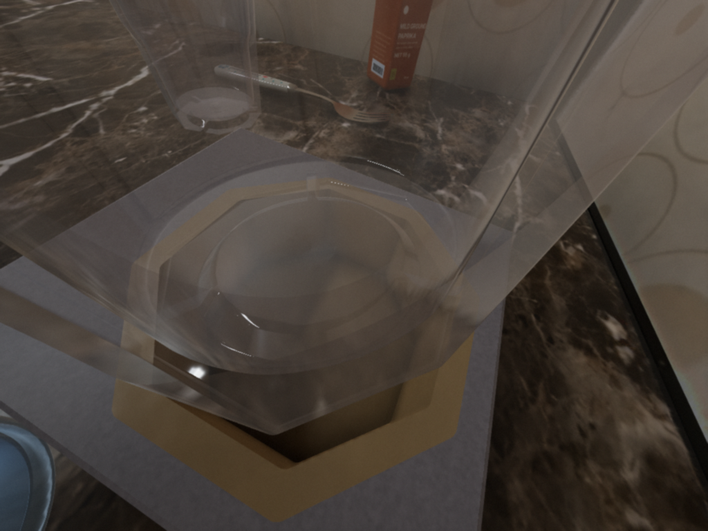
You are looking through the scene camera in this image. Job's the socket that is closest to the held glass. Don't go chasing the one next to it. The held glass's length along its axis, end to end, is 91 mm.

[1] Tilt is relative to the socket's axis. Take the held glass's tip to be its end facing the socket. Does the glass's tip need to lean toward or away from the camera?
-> It needs to lean away from the camera.

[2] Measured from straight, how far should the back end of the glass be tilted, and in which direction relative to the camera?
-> 8°, toward the camera

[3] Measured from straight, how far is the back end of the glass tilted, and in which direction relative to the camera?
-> 8°, away from the camera

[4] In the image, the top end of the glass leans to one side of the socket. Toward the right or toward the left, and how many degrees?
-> Toward the left, 7°

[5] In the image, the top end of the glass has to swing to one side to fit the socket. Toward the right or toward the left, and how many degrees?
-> Toward the right, 7°

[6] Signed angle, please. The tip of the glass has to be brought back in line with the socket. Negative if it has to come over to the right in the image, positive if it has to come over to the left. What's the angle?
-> 7°
